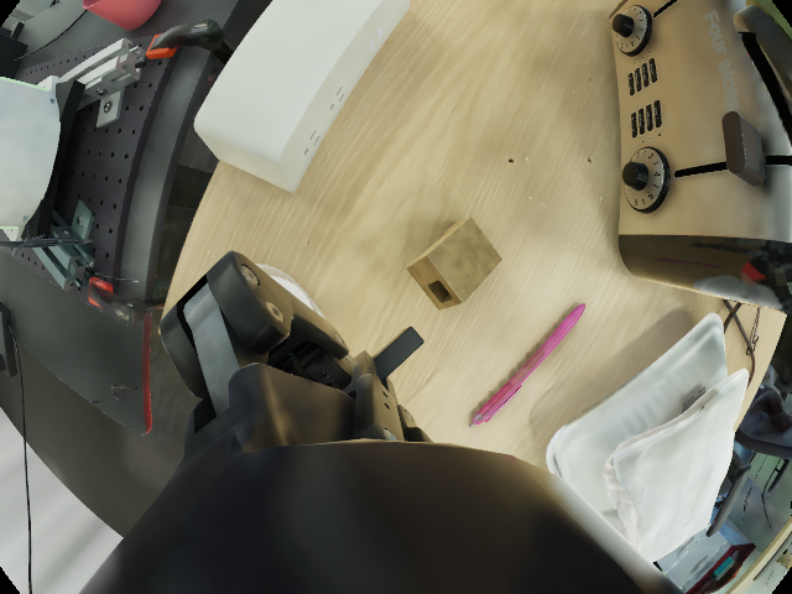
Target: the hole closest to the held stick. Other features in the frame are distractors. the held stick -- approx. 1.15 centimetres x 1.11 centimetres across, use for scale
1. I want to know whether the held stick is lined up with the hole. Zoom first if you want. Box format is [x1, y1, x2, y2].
[370, 270, 510, 410]
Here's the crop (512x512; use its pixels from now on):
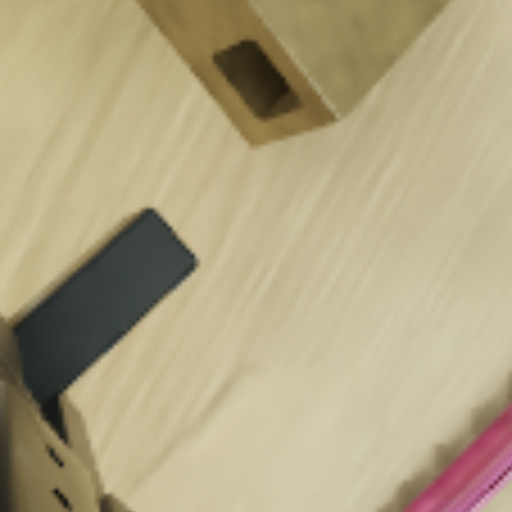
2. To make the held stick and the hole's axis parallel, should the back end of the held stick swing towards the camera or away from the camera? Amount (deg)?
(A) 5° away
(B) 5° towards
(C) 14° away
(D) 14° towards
B
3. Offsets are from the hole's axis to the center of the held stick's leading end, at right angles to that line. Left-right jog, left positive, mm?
6.8 mm
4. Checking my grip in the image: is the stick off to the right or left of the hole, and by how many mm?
Right, 6.8 mm
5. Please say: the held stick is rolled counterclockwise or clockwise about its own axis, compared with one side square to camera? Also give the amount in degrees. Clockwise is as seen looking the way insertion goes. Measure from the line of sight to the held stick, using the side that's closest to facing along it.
clockwise, 8°
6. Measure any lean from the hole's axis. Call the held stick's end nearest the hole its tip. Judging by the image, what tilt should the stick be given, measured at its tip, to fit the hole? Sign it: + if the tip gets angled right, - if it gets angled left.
-3°
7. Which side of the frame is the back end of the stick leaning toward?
Left
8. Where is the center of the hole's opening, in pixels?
[256, 80]
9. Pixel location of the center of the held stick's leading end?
[165, 237]
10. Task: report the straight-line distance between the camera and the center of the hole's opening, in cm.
18.7 cm
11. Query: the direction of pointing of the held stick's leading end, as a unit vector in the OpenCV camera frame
[0.71, -0.60, 0.35]
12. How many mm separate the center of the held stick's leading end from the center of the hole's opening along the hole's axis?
29.6 mm
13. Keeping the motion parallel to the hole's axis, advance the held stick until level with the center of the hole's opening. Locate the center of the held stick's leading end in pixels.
[287, 111]
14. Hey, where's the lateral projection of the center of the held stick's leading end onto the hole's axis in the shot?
[131, 203]
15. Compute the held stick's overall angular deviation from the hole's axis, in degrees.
6°
